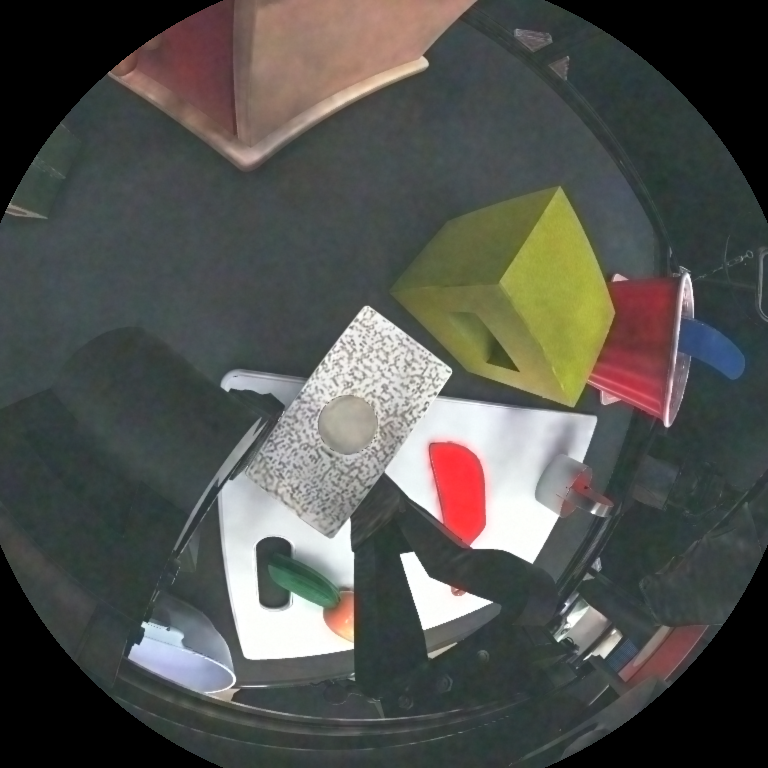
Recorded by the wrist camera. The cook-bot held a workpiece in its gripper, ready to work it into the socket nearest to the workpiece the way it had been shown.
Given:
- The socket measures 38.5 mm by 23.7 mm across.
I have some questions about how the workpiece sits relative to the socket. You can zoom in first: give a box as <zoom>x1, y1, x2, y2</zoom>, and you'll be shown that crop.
<zoom>150, 20, 610, 480</zoom>
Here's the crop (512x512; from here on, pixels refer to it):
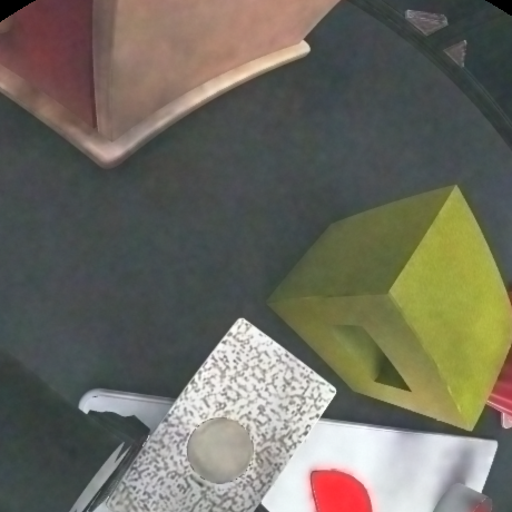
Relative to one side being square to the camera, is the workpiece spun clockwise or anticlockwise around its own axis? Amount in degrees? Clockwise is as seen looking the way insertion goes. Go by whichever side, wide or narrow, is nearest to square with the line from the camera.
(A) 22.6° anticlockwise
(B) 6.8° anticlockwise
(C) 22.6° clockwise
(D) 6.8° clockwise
D
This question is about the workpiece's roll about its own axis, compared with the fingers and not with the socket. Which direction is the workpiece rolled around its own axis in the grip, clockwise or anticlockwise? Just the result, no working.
Anticlockwise
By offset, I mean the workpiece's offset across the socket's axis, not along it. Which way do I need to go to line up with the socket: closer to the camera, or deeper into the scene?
Deeper into the scene.
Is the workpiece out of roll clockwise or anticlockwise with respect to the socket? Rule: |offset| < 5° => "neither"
Anticlockwise
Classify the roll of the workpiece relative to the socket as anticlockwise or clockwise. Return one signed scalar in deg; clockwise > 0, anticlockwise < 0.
-19.2
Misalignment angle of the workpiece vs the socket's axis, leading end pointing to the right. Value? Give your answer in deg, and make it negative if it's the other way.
-2.1
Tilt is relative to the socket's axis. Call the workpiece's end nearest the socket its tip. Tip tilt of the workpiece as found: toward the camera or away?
As found, the tip is tilted 4.3° away from the camera.
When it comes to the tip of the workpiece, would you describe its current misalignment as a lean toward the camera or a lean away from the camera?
Away
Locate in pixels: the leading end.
[281, 358]
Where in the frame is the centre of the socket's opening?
[369, 358]
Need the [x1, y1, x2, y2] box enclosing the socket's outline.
[322, 323, 413, 392]
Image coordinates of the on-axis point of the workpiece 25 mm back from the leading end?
[237, 422]
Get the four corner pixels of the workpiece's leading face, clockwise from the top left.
[240, 315], [338, 389], [313, 393], [232, 333]
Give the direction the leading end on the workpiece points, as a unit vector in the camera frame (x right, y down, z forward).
[0.56, -0.82, 0.13]
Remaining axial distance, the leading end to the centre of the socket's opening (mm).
24.6 mm
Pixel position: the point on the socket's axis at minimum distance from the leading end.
[334, 408]
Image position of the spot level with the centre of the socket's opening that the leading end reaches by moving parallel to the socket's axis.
[323, 303]
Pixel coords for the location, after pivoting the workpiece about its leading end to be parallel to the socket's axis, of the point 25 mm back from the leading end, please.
[235, 421]
